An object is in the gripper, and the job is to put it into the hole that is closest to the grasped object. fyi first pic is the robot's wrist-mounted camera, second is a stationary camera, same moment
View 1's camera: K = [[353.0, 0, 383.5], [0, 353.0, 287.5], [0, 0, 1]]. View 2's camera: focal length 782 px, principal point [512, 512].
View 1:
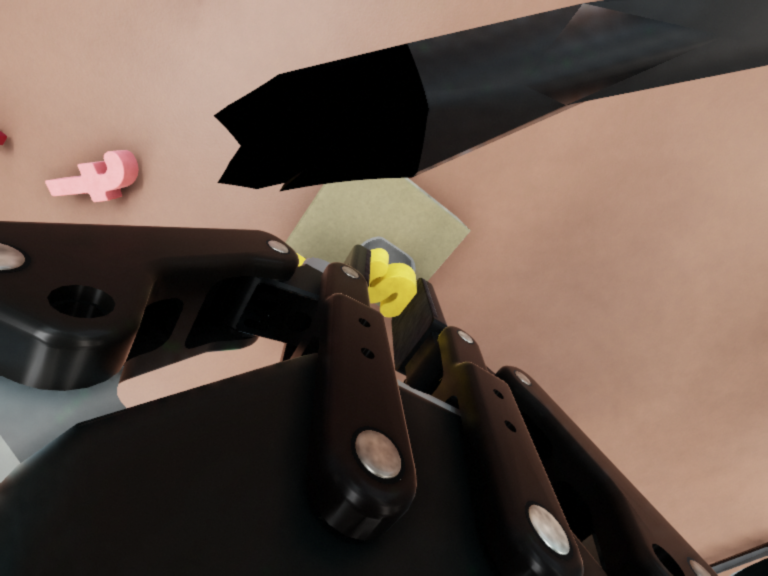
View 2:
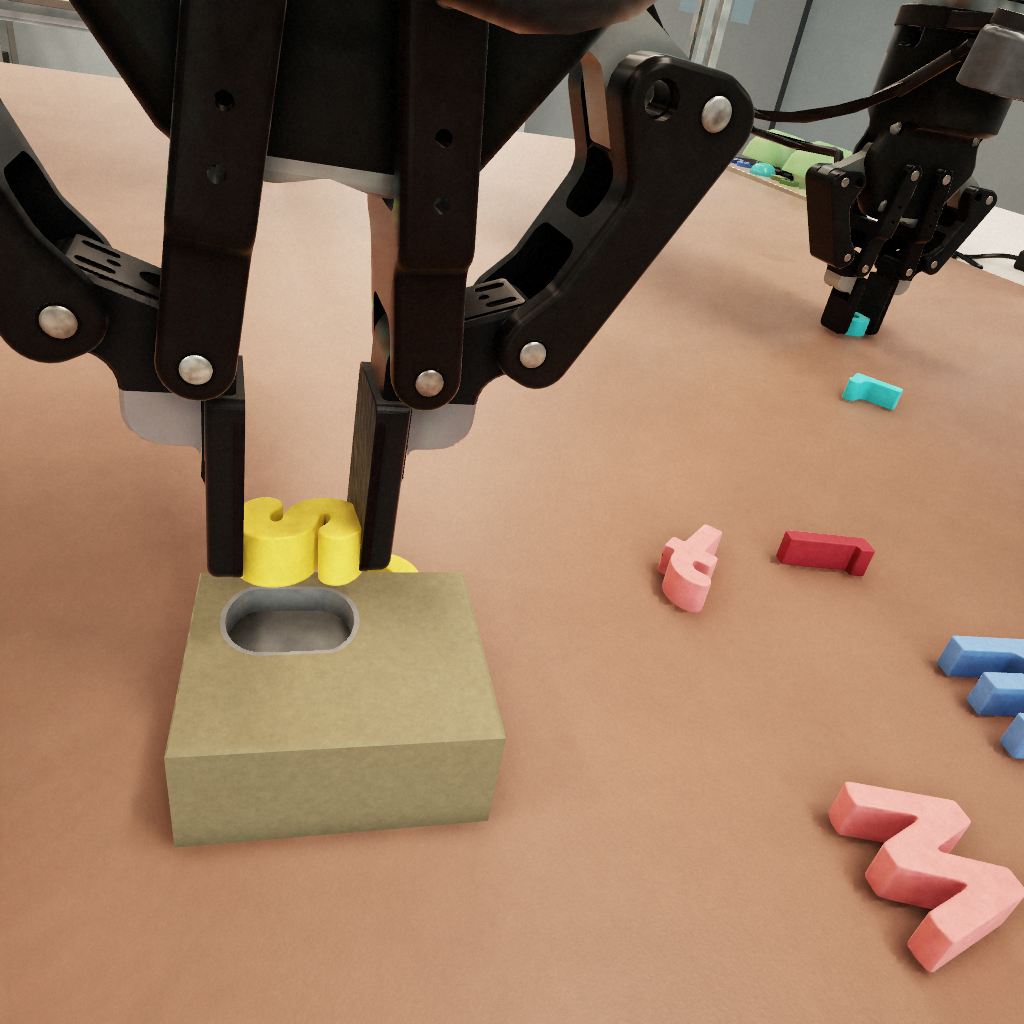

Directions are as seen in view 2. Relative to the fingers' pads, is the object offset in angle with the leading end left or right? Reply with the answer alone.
right
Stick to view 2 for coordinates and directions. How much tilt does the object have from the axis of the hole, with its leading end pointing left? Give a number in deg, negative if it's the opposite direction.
-1
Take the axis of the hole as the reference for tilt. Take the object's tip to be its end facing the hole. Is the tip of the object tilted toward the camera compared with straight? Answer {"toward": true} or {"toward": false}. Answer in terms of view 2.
{"toward": true}
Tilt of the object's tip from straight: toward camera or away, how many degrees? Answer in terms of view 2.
Toward, 8°
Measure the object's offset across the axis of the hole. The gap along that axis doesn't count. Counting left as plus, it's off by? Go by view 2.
-2 mm
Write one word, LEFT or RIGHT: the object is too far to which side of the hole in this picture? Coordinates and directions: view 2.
RIGHT
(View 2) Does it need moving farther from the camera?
Yes.
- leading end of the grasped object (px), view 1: [384, 276]
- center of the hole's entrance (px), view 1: [383, 267]
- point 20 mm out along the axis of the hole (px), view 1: [385, 286]
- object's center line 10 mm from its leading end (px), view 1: [383, 289]
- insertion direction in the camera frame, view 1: [-0.04, -0.41, 0.91]
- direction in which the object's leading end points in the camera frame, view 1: [0.04, -0.52, 0.85]
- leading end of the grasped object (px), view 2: [300, 563]
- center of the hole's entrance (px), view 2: [291, 618]
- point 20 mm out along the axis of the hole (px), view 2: [291, 543]
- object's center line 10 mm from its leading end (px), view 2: [300, 519]
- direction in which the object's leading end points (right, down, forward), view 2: [-0.11, 0.91, 0.40]
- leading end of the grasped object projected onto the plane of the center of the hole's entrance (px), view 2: [299, 624]
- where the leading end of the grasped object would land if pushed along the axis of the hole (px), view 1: [383, 262]
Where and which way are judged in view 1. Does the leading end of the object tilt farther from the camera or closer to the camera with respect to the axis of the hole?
closer
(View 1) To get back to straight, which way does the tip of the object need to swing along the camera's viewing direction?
Away from the camera
